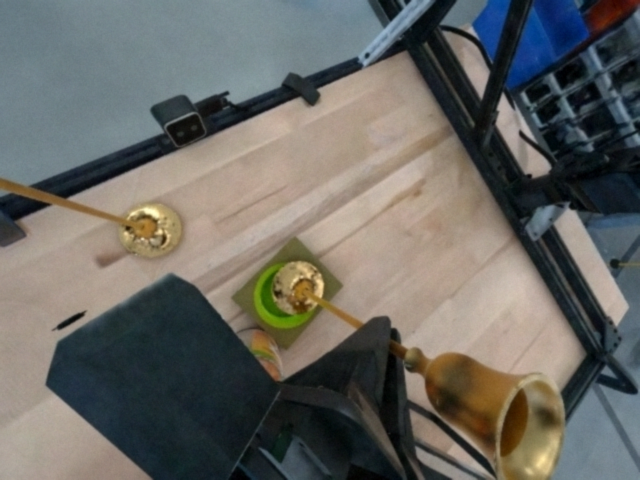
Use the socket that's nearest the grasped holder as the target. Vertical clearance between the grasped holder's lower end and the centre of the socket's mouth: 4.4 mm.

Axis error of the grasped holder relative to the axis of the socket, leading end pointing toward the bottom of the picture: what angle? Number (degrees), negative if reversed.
-4
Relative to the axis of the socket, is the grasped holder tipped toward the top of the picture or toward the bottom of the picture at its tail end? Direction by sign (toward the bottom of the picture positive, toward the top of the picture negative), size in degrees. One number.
4
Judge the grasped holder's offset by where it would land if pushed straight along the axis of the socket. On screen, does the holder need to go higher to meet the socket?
No
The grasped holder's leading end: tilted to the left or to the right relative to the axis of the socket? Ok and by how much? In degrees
Left, 6°
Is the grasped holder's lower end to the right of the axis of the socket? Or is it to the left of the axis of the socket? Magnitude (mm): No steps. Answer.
Right, 12.5 mm
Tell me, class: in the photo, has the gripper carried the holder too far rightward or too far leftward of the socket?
It has carried it too far rightward.
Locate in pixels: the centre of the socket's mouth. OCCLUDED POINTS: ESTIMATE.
(287, 294)
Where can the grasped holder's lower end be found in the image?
(298, 287)
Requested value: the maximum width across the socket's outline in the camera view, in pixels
56 px
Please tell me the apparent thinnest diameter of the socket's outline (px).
52 px
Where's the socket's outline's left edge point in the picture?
(260, 295)
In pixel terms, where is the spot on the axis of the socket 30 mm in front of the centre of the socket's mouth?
(290, 298)
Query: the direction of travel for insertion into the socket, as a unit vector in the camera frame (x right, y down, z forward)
[-0.26, 0.10, 0.96]
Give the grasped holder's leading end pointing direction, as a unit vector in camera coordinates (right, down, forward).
[-0.36, 0.03, 0.93]
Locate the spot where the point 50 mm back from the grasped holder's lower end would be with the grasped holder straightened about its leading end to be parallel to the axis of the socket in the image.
(305, 292)
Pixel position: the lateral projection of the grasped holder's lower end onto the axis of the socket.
(288, 295)
